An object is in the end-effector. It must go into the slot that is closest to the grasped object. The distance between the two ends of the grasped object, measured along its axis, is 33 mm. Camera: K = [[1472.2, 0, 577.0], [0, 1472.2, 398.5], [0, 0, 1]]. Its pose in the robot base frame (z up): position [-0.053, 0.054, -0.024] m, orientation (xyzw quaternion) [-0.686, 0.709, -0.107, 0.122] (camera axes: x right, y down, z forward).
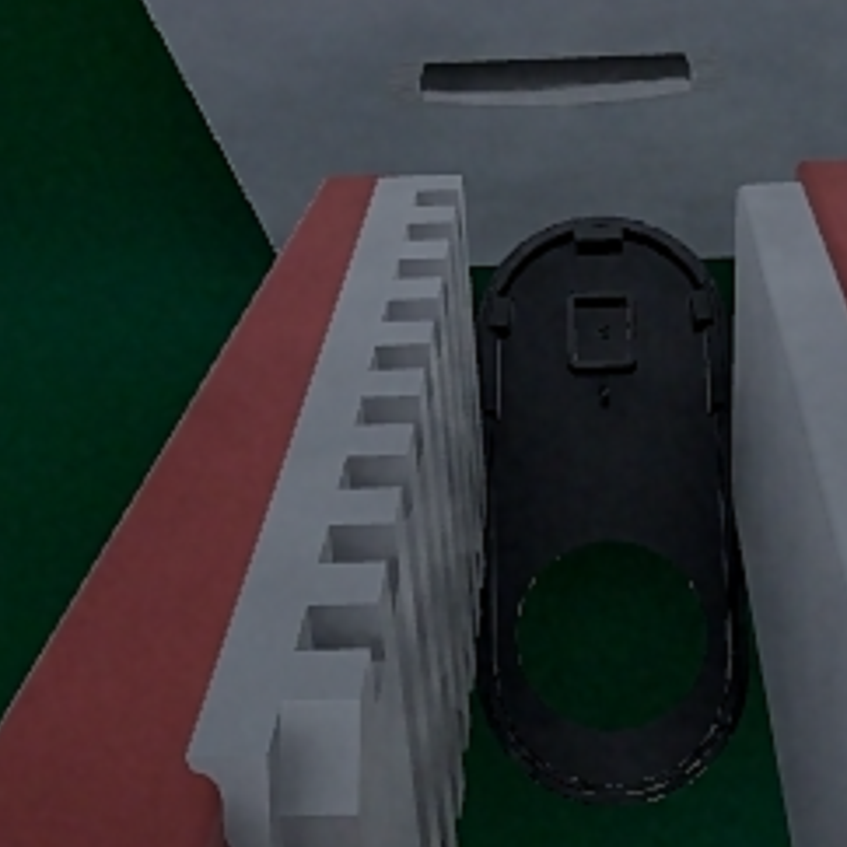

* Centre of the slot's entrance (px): [556, 81]
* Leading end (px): [597, 215]
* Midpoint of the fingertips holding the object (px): [603, 349]
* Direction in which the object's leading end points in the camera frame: [-0.02, -0.95, 0.31]
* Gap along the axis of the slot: 6.8 mm
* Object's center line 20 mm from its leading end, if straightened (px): [610, 557]
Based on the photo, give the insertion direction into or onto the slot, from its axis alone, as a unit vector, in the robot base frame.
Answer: [1.00, 0.00, 0.00]
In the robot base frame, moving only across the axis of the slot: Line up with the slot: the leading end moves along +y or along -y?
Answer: +y
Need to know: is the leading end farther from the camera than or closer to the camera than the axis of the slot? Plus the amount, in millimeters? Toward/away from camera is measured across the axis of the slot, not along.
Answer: 3.4 mm farther
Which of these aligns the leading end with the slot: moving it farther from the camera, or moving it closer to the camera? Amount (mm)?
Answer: 3.4 mm closer
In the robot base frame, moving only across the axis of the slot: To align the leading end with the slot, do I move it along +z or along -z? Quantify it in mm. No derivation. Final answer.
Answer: 3.4 mm +z
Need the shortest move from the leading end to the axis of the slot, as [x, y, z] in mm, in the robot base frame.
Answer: [0.0, 2.1, 3.4]
